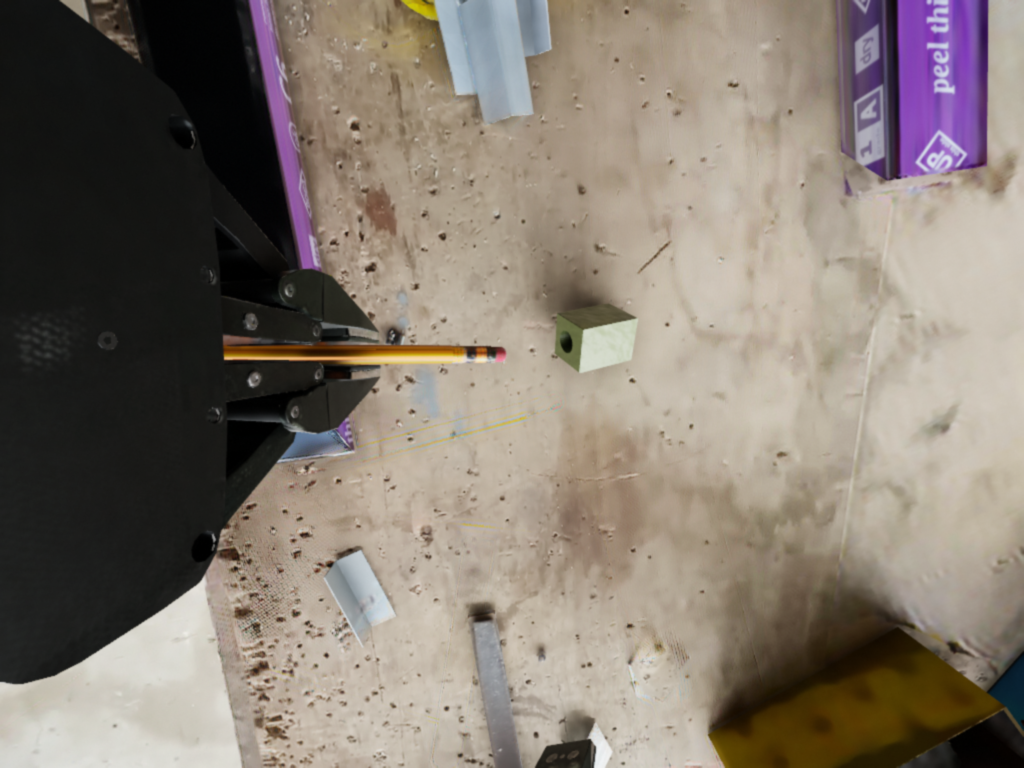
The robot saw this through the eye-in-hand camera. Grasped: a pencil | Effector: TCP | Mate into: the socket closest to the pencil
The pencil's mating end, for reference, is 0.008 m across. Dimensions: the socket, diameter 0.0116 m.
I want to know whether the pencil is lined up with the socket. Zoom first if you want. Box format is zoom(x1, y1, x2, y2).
zoom(410, 240, 600, 430)
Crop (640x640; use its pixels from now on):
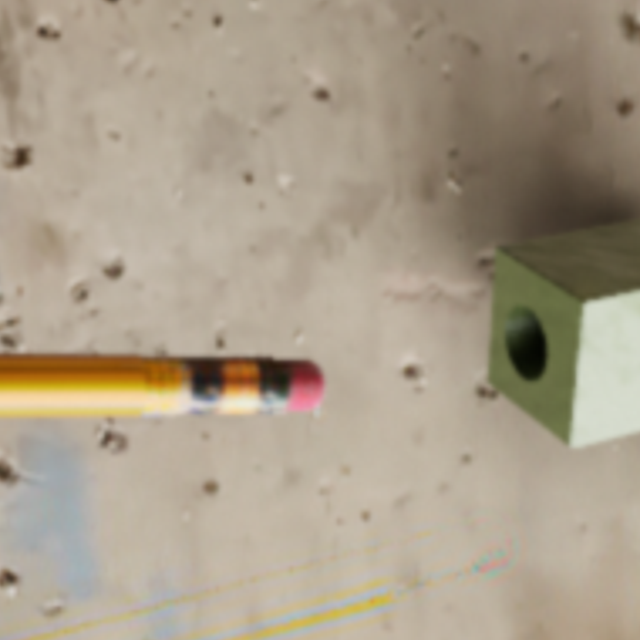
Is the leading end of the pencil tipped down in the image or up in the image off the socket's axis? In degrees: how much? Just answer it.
12° down
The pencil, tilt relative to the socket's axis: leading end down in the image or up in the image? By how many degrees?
12° down
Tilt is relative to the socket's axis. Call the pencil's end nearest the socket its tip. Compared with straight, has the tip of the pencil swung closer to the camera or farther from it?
closer
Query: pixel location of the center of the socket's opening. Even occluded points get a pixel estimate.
(525, 343)
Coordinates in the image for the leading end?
(323, 385)
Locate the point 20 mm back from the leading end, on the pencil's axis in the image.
(183, 385)
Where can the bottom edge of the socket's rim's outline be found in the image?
(533, 381)
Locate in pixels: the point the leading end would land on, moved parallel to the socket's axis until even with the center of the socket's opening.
(526, 340)
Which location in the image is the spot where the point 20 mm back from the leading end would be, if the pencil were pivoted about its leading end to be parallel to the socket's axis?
(189, 414)
